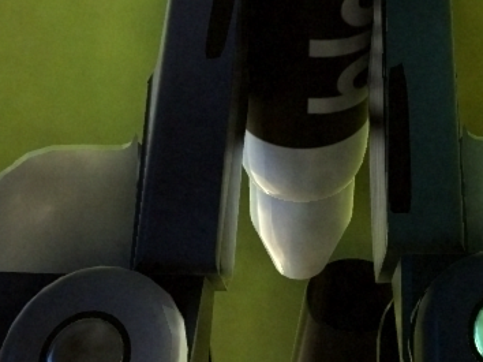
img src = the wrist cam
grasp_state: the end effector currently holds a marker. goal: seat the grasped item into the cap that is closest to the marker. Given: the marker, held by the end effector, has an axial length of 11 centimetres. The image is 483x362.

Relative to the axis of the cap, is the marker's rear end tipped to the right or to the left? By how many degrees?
Left, 2.2°
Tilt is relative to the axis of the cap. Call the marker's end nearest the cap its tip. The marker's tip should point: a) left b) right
a
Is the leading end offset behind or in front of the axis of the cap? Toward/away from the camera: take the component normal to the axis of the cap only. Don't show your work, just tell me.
Behind
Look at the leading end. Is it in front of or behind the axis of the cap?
Behind
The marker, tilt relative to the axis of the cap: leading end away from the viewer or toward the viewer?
Away
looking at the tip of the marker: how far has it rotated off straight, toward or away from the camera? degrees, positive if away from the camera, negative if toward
+8.0°
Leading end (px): [300, 256]
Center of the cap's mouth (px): [355, 294]
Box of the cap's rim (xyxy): [307, 260, 404, 334]
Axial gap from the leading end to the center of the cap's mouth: 5.1 mm
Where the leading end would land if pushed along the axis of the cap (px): [298, 284]
